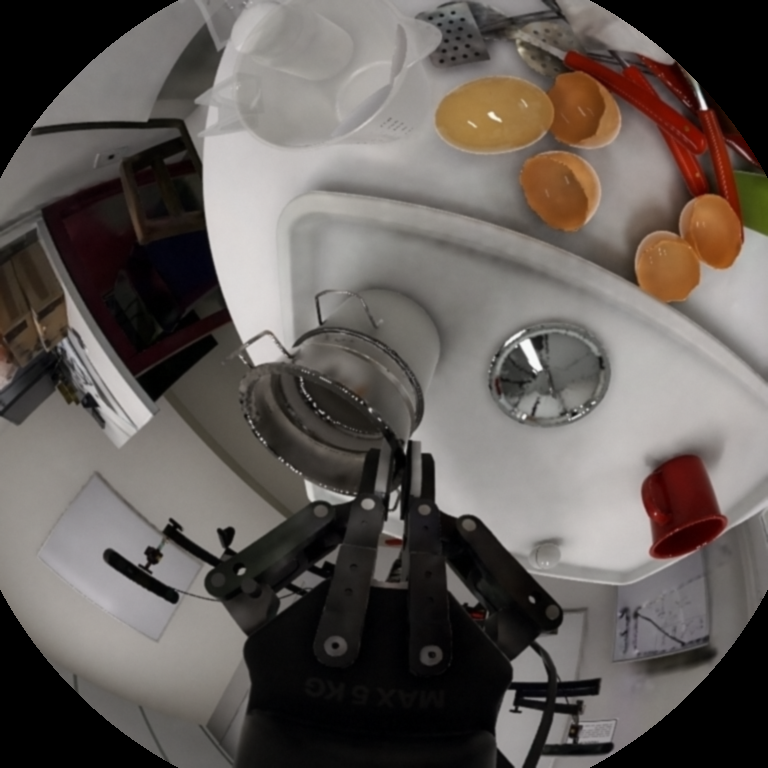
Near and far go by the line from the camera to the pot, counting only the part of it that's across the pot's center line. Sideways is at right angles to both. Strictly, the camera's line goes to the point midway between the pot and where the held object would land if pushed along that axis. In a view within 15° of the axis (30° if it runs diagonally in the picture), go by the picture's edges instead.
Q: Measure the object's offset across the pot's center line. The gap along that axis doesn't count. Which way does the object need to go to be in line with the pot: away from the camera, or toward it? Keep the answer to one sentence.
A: It needs to go away from the camera.
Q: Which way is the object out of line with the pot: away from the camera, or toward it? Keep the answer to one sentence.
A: It is out of line toward the camera.
